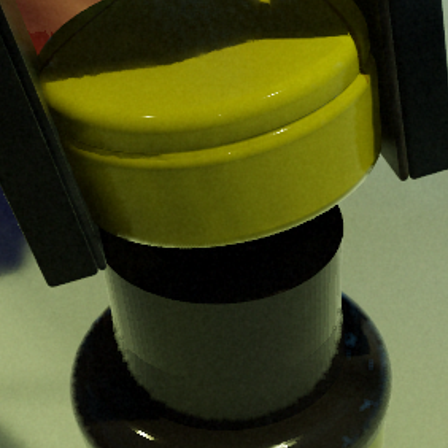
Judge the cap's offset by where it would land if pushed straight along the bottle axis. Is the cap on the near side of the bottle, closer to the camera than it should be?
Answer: No
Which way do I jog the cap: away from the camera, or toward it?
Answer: toward
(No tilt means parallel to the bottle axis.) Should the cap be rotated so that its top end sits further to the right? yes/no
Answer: yes
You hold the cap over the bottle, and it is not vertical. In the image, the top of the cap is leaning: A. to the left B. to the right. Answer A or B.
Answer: A
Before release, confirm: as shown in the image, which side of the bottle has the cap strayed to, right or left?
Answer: Right
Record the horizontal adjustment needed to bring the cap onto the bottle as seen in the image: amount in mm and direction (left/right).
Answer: 2 mm left
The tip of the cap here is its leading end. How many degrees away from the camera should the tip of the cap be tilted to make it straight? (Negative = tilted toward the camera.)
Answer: 2.8°
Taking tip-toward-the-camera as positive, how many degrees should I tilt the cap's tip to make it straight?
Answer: -2.8 degrees
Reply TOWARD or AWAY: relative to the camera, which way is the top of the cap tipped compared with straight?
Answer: AWAY
